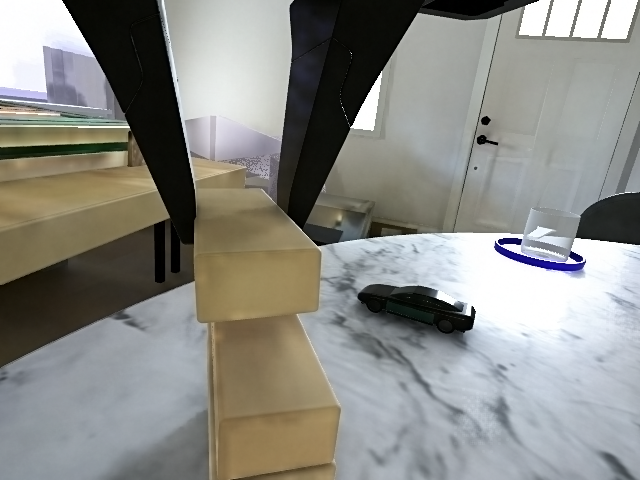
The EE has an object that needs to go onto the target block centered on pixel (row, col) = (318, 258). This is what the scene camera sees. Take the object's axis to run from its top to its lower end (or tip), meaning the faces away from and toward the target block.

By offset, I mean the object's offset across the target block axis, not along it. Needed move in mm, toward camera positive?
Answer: 11.4 mm
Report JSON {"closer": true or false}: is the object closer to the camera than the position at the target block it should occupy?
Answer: {"closer": false}
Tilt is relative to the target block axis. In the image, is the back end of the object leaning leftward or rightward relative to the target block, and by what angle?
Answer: Leftward, 3°
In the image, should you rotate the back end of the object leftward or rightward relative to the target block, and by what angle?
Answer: Rightward, 3°
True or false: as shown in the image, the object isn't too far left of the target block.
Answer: False
